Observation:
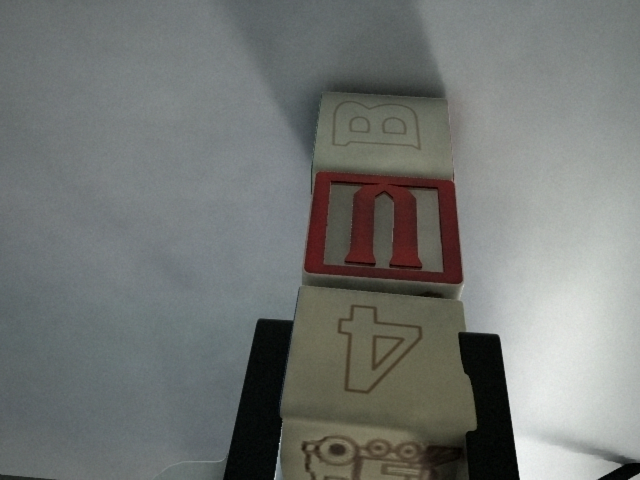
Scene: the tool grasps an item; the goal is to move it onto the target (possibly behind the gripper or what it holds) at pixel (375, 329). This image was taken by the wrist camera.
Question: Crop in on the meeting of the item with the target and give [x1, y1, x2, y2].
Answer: [200, 140, 540, 480]
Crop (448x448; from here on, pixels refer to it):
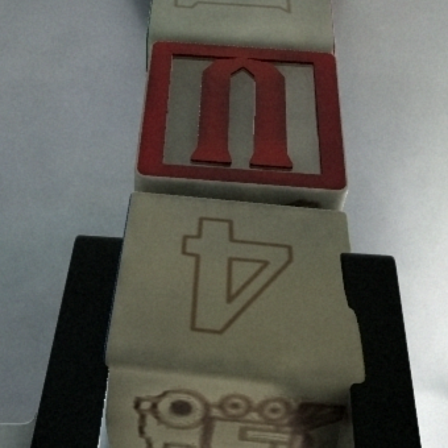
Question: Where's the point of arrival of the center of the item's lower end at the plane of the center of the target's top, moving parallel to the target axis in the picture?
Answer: x=229, y=249
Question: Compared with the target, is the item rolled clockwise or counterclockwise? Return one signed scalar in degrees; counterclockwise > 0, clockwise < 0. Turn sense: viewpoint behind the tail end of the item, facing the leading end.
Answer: -0.6
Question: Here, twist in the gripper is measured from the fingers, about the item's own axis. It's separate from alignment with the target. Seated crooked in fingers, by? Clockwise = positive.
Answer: +2.0°
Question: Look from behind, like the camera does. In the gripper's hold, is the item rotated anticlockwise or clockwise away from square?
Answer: It's rotated clockwise by 2.0 degrees.
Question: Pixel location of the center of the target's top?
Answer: x=231, y=249
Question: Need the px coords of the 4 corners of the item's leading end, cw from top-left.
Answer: x=130, y=185, x=347, y=205, x=314, y=334, x=126, y=315
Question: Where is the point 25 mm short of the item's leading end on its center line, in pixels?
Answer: x=223, y=412
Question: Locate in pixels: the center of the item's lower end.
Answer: x=228, y=264
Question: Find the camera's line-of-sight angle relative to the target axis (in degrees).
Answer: 54.0°
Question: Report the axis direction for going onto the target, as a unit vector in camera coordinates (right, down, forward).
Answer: [0.08, -0.72, 0.69]
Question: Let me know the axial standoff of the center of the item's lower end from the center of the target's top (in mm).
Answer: 2.8 mm
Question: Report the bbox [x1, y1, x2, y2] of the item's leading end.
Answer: [126, 185, 347, 334]
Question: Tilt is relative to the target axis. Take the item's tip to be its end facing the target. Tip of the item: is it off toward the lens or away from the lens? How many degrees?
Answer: Away from the lens, 7.5°
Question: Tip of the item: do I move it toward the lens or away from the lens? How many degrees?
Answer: Toward the lens, 7.5°
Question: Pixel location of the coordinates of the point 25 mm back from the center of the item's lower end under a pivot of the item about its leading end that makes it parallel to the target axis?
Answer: x=223, y=425
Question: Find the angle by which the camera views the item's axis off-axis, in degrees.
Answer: 47.4°
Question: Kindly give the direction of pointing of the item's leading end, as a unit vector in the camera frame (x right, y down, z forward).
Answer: [0.09, -0.63, 0.77]
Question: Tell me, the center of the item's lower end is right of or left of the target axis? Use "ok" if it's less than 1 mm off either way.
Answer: ok
